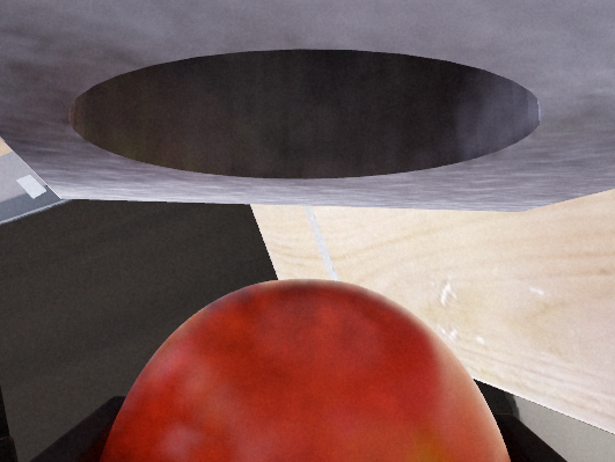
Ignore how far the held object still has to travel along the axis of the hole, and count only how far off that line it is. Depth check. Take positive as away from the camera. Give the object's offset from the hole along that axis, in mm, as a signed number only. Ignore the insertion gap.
+8.8
